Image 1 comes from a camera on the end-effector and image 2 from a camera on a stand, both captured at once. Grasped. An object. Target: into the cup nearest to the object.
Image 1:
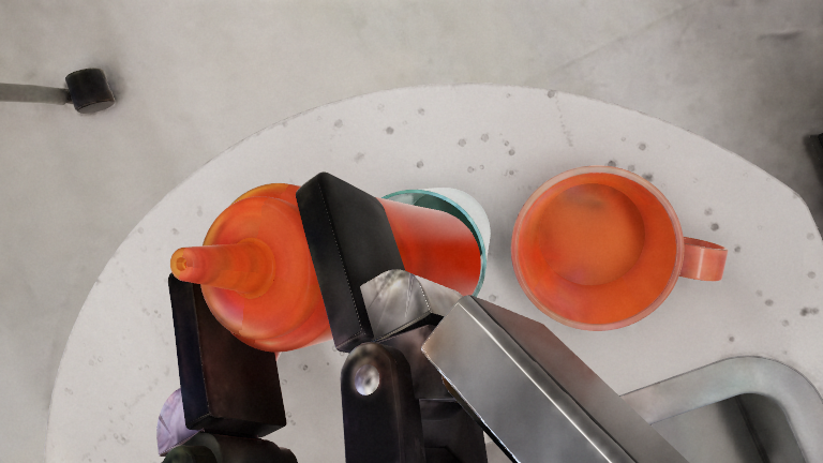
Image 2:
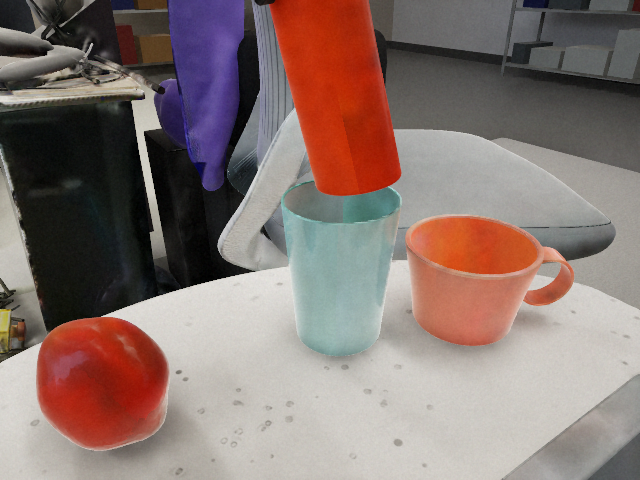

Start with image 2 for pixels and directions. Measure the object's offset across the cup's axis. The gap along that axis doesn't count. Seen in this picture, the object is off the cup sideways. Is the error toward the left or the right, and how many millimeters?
Toward the right, 6.6 mm

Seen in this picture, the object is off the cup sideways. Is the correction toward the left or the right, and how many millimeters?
Toward the left, 6.6 mm

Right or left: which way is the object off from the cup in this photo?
It's off to the right.

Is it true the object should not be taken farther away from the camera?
Yes

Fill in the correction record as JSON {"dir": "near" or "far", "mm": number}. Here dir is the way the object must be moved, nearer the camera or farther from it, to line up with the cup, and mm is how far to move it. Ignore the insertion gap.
{"dir": "near", "mm": 2.4}

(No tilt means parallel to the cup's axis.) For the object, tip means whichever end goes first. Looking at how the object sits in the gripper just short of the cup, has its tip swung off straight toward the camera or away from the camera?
Its tip has swung 4° toward the camera.

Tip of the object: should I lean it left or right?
Left.

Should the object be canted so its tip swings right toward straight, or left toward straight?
Left
